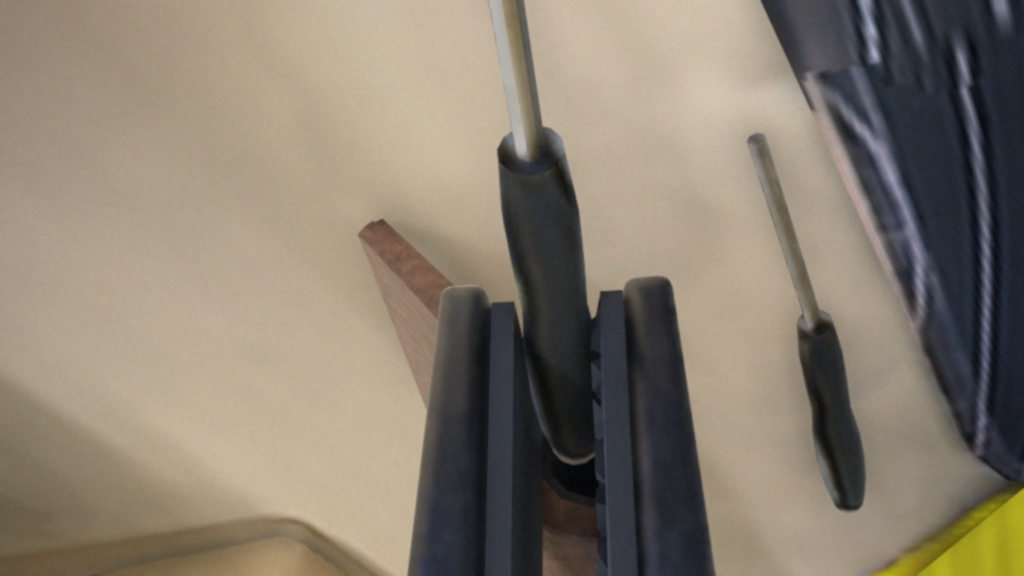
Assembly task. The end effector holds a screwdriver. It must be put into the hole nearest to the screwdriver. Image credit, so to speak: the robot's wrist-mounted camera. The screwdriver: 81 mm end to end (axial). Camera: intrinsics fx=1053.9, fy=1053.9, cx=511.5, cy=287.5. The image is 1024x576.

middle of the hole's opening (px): (597, 452)
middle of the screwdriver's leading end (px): (575, 443)
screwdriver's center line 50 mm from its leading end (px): (524, 115)
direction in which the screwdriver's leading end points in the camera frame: [0.12, 0.57, 0.82]
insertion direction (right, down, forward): [0.15, 0.64, 0.75]
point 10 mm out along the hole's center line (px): (588, 400)
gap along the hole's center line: 2.8 mm
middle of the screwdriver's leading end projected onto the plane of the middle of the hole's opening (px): (578, 457)
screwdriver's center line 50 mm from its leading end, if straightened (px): (498, 69)
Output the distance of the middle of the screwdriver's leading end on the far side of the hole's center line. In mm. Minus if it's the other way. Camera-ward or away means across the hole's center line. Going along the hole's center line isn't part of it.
-0.2
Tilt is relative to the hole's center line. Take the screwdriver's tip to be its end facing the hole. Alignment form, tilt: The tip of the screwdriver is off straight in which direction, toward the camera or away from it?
The tip is off straight by 6° away from the camera.
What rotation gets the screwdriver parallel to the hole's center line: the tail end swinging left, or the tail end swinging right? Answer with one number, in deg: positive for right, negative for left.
-1
